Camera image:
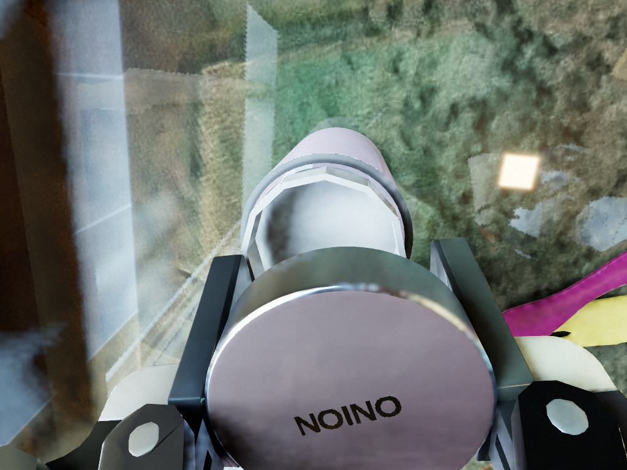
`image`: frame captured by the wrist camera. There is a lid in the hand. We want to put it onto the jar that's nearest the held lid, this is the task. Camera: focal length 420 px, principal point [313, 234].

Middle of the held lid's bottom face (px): [346, 357]
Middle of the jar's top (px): [322, 256]
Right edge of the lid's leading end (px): [470, 366]
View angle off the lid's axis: 40 deg
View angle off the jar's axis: 22 deg
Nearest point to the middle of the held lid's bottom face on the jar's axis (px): [313, 310]
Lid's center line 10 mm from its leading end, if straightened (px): [345, 396]
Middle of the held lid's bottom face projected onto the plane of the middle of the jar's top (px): [347, 292]
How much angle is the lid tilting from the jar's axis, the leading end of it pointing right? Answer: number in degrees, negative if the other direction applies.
-2
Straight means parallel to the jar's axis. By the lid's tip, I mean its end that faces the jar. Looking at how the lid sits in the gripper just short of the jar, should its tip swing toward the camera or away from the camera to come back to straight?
Its tip should swing 4° away from the camera.
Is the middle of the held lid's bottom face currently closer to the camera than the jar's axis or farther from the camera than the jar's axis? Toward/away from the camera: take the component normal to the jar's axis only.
Farther
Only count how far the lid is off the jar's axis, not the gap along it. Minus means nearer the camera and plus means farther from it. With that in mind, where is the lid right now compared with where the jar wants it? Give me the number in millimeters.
+8.6 mm
